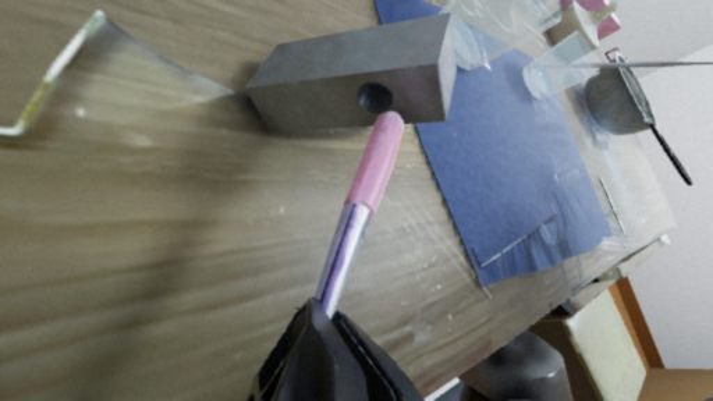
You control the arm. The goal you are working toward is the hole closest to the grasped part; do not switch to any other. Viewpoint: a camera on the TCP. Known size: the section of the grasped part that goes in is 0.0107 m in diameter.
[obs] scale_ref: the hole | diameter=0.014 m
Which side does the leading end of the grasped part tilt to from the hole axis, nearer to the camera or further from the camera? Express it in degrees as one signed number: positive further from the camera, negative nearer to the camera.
-1.4
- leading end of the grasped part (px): (392, 117)
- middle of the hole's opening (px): (375, 98)
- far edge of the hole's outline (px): (370, 112)
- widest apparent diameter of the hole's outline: 37 px
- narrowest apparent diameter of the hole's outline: 30 px
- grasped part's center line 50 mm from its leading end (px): (351, 227)
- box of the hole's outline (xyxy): [357, 81, 393, 113]
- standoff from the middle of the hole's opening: 5.4 mm
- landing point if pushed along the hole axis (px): (395, 108)
